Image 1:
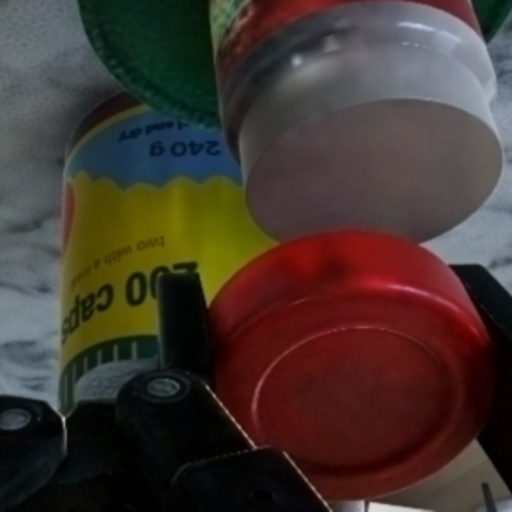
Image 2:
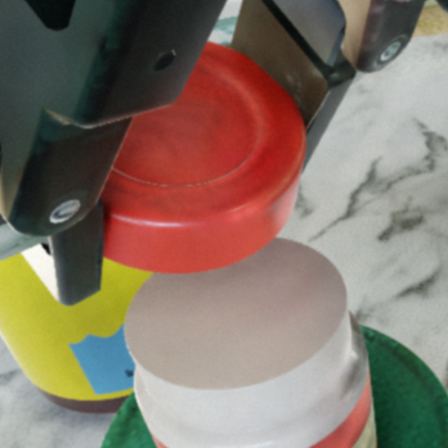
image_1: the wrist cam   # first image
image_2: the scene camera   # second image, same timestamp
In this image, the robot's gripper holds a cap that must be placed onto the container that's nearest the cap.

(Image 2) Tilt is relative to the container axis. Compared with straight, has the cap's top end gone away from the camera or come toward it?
Toward

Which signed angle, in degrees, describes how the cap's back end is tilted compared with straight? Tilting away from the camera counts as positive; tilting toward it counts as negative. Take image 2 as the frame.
-18°

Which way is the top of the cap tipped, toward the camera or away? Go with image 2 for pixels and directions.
toward

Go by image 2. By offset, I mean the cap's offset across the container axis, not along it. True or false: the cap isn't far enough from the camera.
False

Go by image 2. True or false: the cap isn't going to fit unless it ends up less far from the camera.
True

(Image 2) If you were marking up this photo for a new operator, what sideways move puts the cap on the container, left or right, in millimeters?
Right, 3.7 mm

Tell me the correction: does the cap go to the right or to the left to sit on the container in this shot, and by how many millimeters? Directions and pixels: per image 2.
To the right, 3.7 millimeters

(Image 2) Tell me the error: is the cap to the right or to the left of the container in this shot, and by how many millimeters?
To the left, 3.7 millimeters

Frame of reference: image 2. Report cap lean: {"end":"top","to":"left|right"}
{"end":"top","to":"right"}

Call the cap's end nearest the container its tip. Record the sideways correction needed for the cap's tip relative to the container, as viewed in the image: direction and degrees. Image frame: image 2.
Right, 10°

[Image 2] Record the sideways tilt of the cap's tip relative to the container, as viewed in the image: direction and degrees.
Left, 10°
